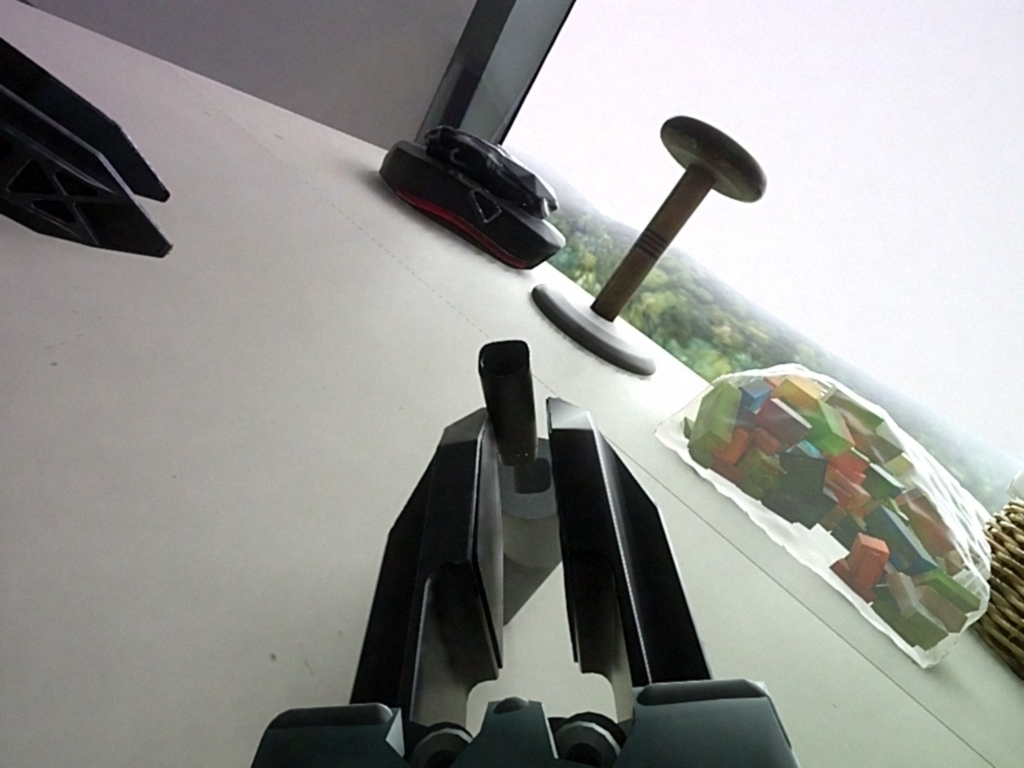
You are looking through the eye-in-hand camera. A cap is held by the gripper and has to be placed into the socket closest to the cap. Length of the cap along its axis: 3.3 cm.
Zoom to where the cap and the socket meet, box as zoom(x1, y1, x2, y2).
zoom(400, 300, 670, 570)
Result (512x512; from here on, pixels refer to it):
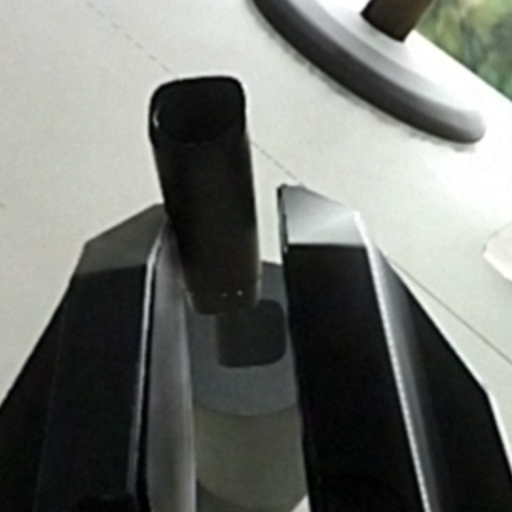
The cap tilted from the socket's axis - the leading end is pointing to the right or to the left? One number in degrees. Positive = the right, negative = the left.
0.7
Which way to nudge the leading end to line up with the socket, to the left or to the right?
right
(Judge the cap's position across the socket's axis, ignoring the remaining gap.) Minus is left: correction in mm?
2.7 mm
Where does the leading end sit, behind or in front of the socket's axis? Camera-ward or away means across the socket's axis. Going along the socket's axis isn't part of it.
in front
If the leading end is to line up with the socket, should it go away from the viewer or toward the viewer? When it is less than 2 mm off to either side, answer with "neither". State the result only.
away
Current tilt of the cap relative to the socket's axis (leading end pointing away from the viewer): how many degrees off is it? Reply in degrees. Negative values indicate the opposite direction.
1.0
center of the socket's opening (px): (249, 332)
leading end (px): (224, 284)
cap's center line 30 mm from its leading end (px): (201, 130)
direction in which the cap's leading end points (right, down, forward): [0.09, 0.65, 0.75]
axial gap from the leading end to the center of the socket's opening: 17.2 mm
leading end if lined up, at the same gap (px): (242, 264)
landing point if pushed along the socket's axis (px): (232, 351)
